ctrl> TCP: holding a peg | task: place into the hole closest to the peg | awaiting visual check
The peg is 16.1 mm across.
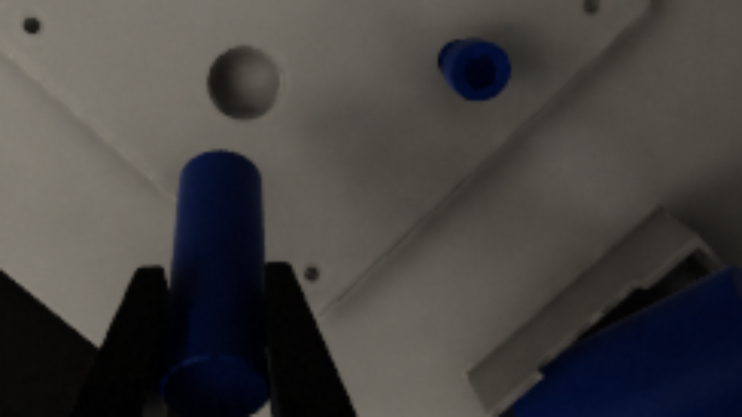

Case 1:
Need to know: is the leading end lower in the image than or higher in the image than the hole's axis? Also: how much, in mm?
lower, 12.4 mm

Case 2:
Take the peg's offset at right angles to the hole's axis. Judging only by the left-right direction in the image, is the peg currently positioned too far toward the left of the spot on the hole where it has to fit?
Yes

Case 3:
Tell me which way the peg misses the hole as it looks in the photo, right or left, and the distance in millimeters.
Left, 4.8 millimeters

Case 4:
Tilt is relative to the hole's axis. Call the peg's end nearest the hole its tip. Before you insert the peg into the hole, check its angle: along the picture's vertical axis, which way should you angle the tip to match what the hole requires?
Down

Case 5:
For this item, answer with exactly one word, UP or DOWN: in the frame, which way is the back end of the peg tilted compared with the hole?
DOWN
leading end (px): [220, 182]
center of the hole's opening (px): [244, 83]
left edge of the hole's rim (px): [207, 83]
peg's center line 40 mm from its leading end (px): [216, 344]
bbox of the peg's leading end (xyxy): [178, 148, 262, 213]
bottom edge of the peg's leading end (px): [220, 214]
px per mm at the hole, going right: 4.3
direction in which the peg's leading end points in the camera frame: [0.00, -0.62, 0.79]

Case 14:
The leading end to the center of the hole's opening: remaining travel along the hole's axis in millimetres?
Can't tell exactly when looking along the axis: probably 28 to 48 mm. A side view would help.
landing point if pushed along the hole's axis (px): [224, 135]
